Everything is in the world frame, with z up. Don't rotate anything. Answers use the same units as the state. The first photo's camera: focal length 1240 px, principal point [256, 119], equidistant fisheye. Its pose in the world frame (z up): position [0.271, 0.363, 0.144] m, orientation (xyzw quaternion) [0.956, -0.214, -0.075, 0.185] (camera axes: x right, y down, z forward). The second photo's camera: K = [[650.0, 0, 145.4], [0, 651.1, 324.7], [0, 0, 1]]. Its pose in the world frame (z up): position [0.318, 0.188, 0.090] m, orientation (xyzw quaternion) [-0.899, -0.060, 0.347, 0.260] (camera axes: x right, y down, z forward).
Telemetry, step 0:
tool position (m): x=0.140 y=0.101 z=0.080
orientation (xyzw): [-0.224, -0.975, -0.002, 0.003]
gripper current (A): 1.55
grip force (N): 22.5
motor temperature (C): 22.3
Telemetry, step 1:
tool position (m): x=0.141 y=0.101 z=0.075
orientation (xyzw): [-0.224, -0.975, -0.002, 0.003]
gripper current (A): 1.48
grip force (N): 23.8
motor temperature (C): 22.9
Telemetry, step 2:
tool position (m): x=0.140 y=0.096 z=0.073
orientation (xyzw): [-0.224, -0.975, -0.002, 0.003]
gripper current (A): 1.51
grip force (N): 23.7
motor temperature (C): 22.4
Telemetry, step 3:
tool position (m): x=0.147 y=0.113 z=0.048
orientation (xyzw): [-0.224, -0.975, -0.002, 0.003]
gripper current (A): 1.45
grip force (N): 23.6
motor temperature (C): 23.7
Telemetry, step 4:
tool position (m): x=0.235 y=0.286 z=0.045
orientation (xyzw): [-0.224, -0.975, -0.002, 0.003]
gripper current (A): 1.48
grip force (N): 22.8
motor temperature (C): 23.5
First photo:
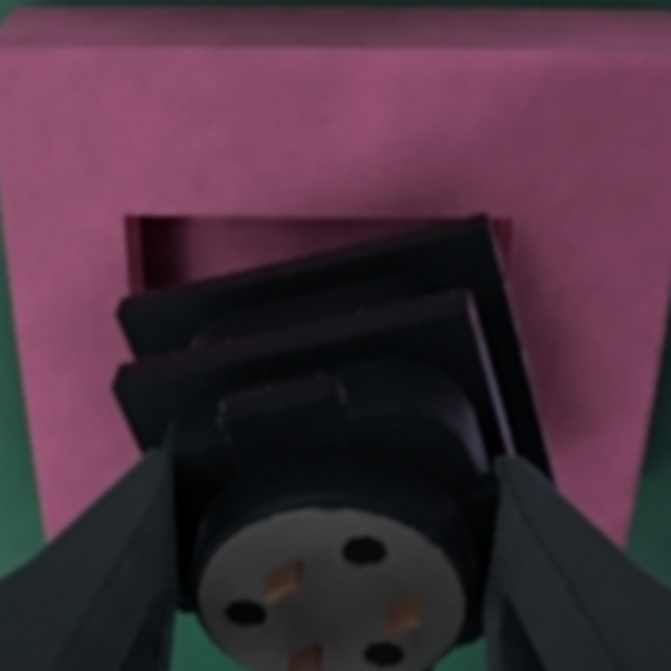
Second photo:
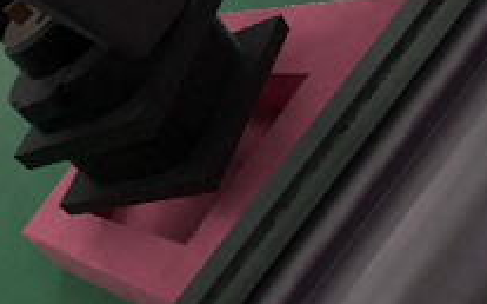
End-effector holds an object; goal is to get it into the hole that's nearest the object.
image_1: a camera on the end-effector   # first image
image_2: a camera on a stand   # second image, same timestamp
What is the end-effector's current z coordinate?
0.045

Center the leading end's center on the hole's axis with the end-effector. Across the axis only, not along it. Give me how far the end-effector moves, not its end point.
x=-0.004 y=0.002 z=0.000

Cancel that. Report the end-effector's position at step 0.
x=0.140 y=0.101 z=0.080
